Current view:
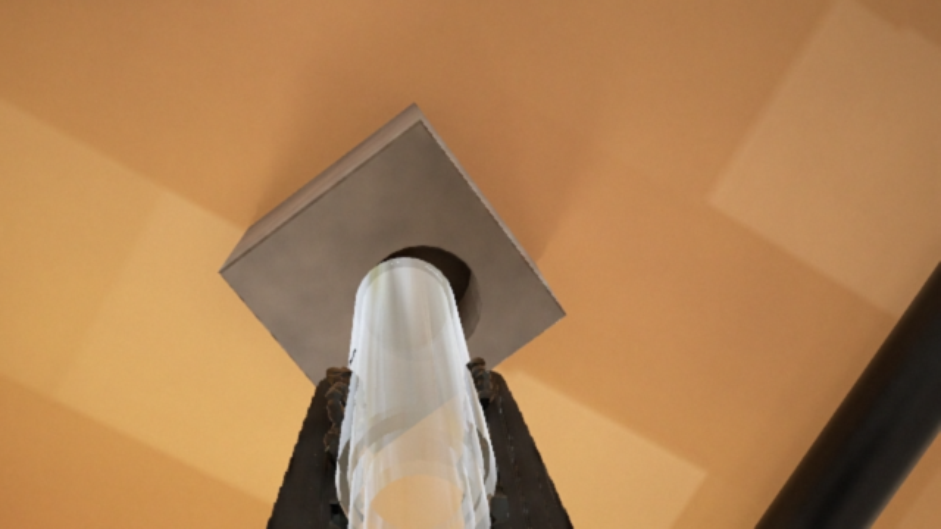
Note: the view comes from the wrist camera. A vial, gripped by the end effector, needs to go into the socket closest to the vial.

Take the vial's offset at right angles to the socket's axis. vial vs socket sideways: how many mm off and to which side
2.9 mm, left
